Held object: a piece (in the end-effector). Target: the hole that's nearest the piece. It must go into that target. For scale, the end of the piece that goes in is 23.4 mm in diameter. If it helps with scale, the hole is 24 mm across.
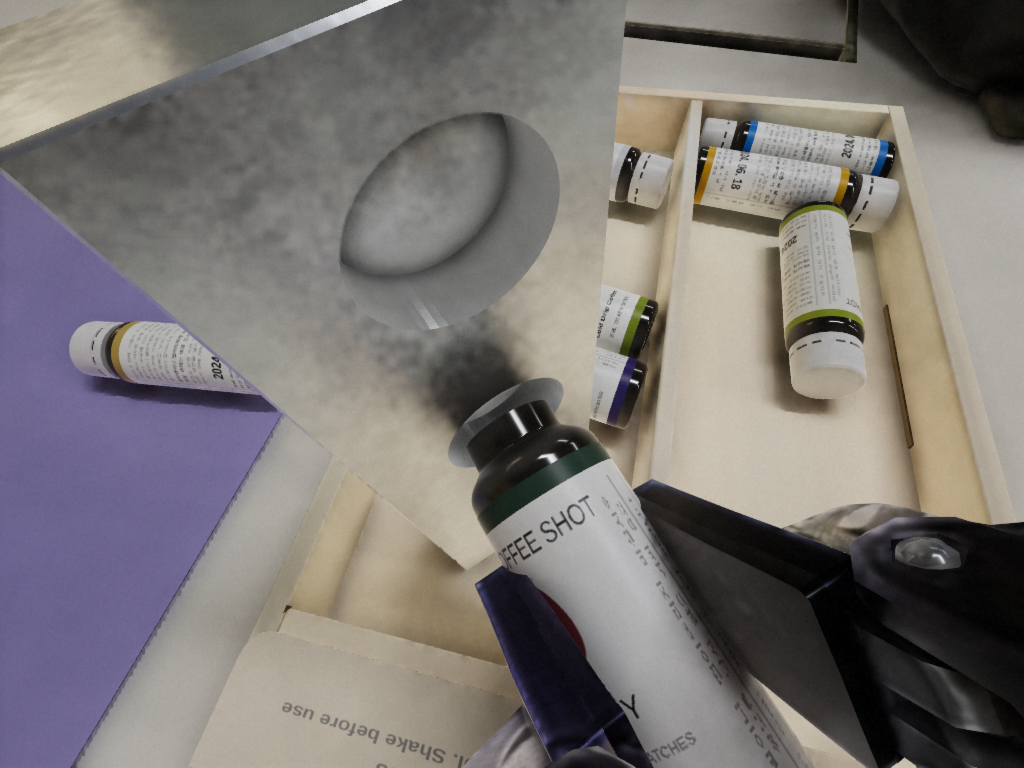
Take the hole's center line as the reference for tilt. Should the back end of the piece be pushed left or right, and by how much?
Right, 4°
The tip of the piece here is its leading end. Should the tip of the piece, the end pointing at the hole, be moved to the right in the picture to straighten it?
No
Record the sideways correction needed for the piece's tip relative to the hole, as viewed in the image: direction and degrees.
Left, 4°
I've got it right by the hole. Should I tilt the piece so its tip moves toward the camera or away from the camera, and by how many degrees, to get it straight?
Tip away from the camera, 9°
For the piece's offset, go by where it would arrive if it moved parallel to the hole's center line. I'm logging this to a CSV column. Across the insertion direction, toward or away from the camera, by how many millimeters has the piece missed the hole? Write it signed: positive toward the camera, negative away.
3.4
